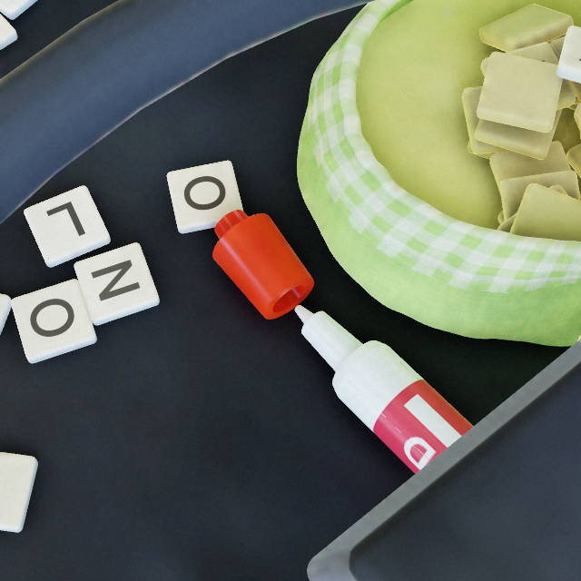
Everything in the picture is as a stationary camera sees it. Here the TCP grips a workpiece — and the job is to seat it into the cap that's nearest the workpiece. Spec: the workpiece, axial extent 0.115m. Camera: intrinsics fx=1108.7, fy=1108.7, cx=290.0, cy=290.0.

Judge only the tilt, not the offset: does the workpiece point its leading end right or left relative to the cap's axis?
left
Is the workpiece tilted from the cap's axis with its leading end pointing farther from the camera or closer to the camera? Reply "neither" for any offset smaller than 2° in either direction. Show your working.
If it were straight, the workpiece would be seen about 71° from end-on
It's seen about 67° from end-on
Its tail end leans 71 - 67 = 4° closer to the camera, so its leading end points farther from the camera
Answer: farther
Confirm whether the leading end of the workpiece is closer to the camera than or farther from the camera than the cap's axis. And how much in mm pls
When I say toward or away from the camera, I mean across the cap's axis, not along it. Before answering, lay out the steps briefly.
Leading end at [297, 307], cap at [289, 299]
Gap along the axis ≈ 2.8 mm
Pushed straight in, it lands at [290, 299]
Its miss has a component of 0.9 px farther from the camera
Scale that way ≈ 1.29 px/mm
Offset = 0.9 / 1.29 = 0.7 mm
Answer: farther, 0.7 mm
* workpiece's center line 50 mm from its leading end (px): [434, 439]
